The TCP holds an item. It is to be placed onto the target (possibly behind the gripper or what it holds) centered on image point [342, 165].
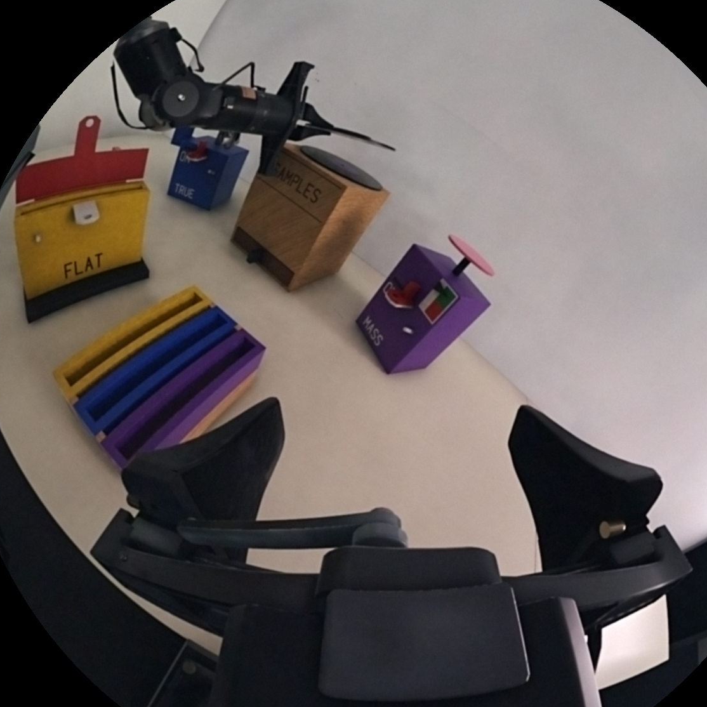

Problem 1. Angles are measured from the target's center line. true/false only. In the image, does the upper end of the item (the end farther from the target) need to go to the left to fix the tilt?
false

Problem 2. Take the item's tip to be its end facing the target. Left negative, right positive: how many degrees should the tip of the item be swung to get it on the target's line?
-12°

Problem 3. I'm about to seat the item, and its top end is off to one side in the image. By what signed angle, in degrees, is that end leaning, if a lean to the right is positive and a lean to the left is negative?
-12°

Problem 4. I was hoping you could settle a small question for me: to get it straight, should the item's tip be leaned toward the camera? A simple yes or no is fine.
No

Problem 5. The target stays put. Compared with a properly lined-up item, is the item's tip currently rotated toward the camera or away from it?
The tip is rotated 5° toward the camera.

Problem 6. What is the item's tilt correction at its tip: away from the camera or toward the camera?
The tip needs 5° away from the camera.

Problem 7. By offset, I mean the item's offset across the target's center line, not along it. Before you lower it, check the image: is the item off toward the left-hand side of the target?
Yes
